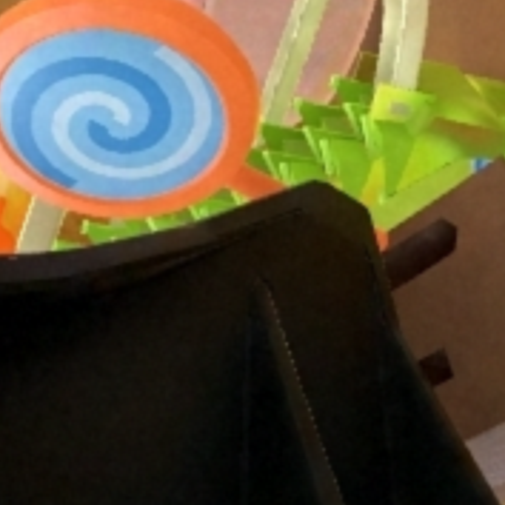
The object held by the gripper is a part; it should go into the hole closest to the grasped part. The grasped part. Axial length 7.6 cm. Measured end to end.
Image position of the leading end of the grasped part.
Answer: (382, 244)
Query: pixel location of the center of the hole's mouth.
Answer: (401, 263)
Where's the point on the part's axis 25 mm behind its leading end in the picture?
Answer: (271, 192)
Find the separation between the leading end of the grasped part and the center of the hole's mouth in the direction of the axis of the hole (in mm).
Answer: 2
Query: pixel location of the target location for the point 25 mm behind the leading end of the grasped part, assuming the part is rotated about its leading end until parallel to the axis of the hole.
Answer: (286, 200)
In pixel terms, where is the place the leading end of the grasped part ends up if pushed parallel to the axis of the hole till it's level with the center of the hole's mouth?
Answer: (390, 248)
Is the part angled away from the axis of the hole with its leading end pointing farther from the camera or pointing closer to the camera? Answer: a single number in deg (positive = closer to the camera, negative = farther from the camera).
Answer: 10
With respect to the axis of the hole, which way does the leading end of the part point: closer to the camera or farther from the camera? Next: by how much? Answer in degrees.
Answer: 10 degrees closer
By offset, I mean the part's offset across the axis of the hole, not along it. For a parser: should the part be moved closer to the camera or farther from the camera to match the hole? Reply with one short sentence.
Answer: It should be moved closer to the camera.
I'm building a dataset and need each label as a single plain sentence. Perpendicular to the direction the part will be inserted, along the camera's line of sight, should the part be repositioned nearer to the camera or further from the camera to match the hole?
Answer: It should be repositioned nearer to the camera.
